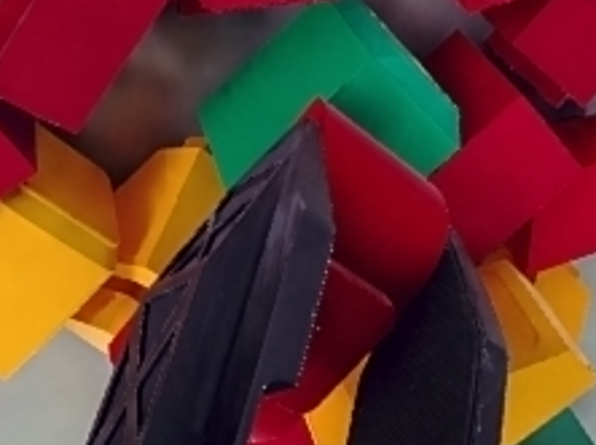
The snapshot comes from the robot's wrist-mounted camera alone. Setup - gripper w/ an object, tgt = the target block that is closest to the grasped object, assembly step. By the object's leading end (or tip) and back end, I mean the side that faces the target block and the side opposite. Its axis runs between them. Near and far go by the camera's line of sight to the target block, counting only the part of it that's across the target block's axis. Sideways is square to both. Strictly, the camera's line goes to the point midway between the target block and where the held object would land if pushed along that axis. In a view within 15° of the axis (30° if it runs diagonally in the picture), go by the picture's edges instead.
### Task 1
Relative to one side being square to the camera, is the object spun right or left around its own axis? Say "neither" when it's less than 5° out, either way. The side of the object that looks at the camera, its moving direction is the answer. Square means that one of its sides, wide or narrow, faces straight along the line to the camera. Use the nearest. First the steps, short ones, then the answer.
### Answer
Across its leading end, its midline runs from [171, 381] to [379, 143]
Square to the camera, that would run from [118, 327] to [423, 206]
So it's rolled about 31° left
Final answer: left
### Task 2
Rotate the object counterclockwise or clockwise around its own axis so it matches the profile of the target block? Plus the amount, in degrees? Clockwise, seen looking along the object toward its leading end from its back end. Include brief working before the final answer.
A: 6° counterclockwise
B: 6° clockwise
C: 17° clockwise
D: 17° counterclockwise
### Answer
Across its leading end, its midline runs from [171, 381] to [379, 143]
Matched to the target block, that would run from [159, 373] to [391, 153]
So it's rolled about 6° counterclockwise
Final answer: B
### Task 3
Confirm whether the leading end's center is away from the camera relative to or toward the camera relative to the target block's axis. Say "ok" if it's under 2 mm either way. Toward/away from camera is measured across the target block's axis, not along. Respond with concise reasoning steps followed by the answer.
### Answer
Leading end at [271, 269], target block at [349, 165]
Gap along the axis ≈ 11.3 mm
Pushed straight on, it lands at [257, 232]
Its miss has a component of 20.6 px away from the camera
Scale that way ≈ 3.82 px/mm
Offset = 20.6 / 3.82 = 5.4 mm
Final answer: away
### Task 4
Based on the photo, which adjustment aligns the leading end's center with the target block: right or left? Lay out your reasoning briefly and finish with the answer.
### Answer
Leading end at [271, 269], target block at [349, 165]
Gap along the axis ≈ 11.3 mm
Pushed straight on, it lands at [257, 232]
Its miss has a component of 112.7 px left
Scale that way ≈ 5.04 px/mm
Offset = 112.7 / 5.04 = 22.4 mm
Final answer: right
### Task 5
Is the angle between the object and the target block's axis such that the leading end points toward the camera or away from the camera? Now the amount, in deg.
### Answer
13° away
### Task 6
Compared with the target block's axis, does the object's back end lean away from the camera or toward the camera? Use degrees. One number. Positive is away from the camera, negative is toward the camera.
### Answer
-13
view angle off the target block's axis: 40°
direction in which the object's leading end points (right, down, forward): [-0.22, -0.31, 0.93]
